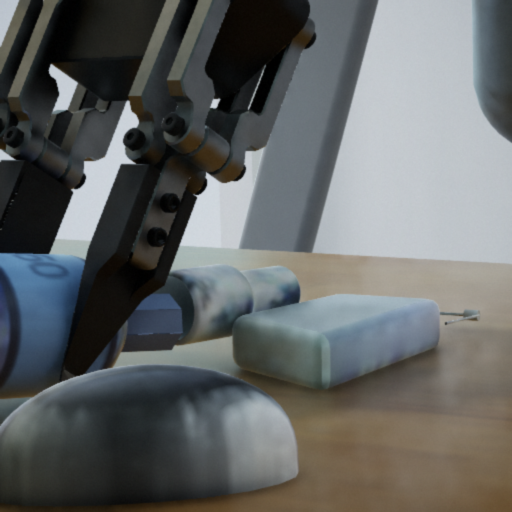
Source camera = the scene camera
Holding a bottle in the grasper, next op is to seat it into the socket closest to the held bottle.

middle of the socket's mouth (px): (171, 308)
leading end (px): (162, 322)
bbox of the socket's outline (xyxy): [149, 276, 194, 340]
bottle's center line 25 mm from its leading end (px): (98, 323)
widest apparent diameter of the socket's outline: 65 px
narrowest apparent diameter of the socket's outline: 44 px
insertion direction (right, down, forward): [0.68, -0.09, 0.73]
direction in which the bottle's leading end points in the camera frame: [0.67, 0.01, 0.74]
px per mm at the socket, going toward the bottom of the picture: 3.4
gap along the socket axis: 7.6 mm
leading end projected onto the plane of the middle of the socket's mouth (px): (180, 319)
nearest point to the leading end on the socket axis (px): (152, 311)
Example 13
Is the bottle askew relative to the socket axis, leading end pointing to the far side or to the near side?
far side
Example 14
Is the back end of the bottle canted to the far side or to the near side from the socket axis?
near side
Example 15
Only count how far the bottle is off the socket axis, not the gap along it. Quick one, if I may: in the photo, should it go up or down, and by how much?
Up, 3.5 mm
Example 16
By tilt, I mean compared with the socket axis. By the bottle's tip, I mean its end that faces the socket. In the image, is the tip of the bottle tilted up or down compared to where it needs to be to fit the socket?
down
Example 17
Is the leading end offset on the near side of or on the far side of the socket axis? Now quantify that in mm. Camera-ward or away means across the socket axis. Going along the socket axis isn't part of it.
3.3 mm to the near side
